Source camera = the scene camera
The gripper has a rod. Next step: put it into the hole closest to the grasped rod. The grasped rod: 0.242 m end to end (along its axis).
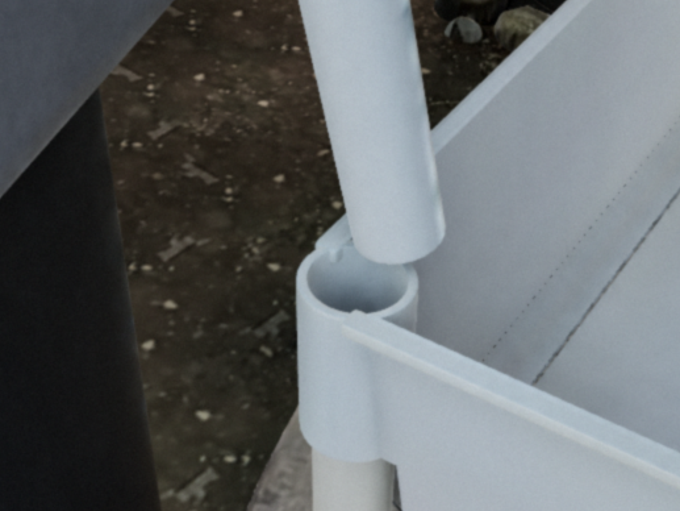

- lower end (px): (399, 234)
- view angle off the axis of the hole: 49.1°
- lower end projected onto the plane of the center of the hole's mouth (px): (398, 248)
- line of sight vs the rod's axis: 51.8°
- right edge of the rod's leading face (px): (445, 230)
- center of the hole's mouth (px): (357, 278)
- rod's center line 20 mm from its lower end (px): (377, 122)
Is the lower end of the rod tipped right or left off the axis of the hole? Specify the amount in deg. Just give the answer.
11.1° right
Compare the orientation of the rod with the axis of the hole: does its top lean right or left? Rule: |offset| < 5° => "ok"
left
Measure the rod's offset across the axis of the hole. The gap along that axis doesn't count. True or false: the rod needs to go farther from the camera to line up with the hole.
False
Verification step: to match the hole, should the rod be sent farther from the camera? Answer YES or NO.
NO
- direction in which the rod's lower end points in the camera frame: [0.08, 0.63, 0.77]
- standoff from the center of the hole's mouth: 3 mm
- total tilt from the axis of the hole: 11.1°
